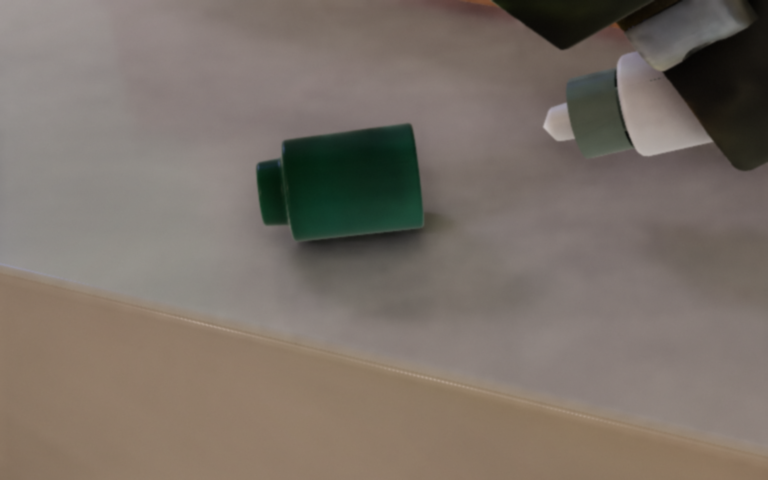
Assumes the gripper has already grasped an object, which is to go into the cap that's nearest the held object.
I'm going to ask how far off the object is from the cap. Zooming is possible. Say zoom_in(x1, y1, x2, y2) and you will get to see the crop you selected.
zoom_in(340, 0, 730, 390)
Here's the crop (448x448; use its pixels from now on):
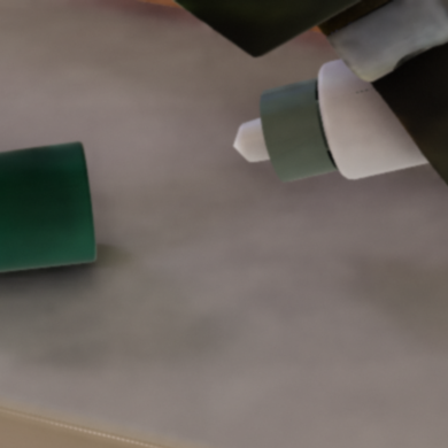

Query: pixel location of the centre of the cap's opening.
(89, 201)

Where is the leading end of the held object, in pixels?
(233, 146)

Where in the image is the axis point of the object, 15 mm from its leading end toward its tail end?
(327, 124)

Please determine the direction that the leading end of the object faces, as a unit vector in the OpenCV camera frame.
[-0.92, 0.20, 0.34]

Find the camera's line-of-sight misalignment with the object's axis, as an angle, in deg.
75

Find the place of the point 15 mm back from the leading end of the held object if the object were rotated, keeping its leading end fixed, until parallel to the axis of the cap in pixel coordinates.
(330, 134)

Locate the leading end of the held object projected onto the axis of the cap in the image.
(237, 183)

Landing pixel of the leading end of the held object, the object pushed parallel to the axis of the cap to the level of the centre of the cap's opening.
(84, 164)

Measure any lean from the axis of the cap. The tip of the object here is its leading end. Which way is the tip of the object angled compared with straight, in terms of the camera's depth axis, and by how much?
Away from the camera, 20°

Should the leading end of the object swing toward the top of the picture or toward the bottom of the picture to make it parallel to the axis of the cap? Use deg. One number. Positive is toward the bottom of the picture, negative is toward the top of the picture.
-6

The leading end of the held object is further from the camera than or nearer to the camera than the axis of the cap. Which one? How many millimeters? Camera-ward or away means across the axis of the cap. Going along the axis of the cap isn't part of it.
Can't tell exactly from this view: somewhere between 4.0 mm nearer and 19.0 mm further. I'd look again from closer, or from another side.
